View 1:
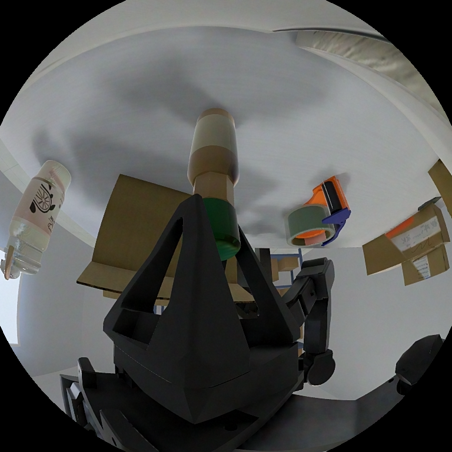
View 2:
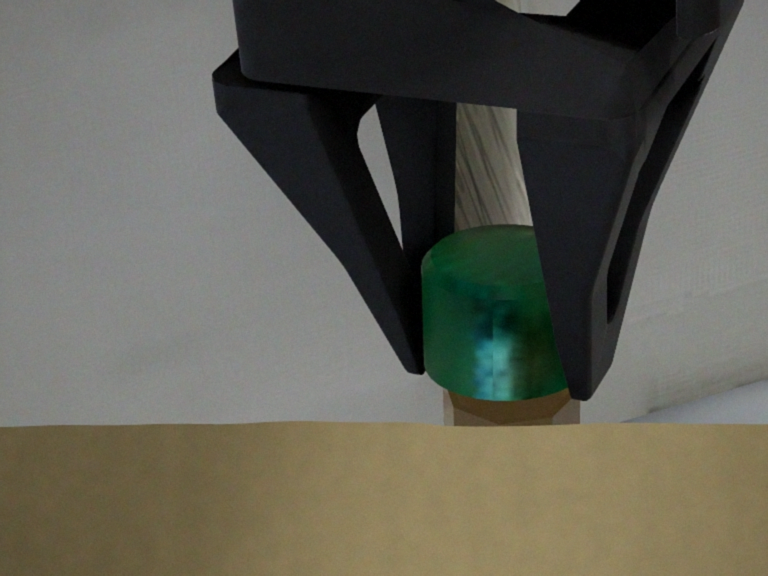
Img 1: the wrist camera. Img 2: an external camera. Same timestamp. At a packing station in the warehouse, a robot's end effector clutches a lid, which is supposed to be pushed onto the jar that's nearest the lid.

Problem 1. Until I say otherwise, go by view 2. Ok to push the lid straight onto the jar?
No. Tilt the lid's back end 9° nearer to the camera, pivoting on its leading end. Then slide it straight on.
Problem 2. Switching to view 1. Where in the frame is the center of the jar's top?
[212, 209]
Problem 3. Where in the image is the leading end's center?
[210, 216]
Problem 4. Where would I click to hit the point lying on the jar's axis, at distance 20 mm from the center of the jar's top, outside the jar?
[210, 240]
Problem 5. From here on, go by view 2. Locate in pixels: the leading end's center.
[506, 361]
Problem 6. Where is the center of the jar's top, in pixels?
[511, 382]
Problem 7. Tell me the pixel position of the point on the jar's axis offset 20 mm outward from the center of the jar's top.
[510, 297]
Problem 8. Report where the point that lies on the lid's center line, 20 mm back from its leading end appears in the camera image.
[503, 267]
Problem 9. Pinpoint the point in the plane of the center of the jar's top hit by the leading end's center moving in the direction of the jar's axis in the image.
[506, 382]
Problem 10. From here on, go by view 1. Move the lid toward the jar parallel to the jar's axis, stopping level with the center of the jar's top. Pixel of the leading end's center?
[210, 209]
